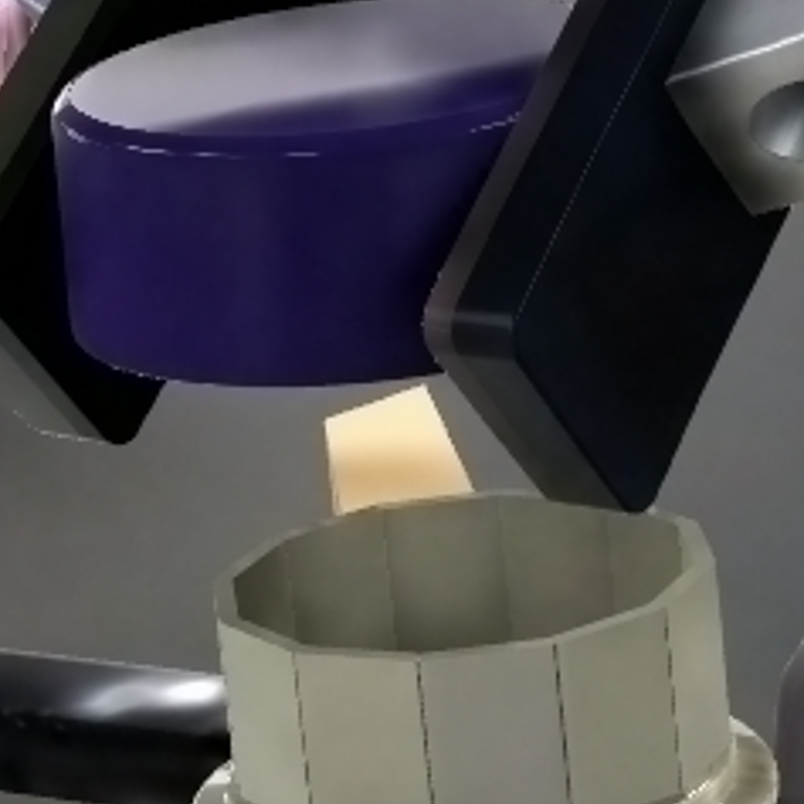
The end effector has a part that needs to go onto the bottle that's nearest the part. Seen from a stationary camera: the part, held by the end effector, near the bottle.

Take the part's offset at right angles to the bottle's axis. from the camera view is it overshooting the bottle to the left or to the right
to the left
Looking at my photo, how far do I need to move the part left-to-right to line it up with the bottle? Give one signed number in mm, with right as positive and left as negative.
+4.4 mm
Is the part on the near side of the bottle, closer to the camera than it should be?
No
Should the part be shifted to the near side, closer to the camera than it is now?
Yes
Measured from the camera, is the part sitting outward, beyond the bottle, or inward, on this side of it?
Outward
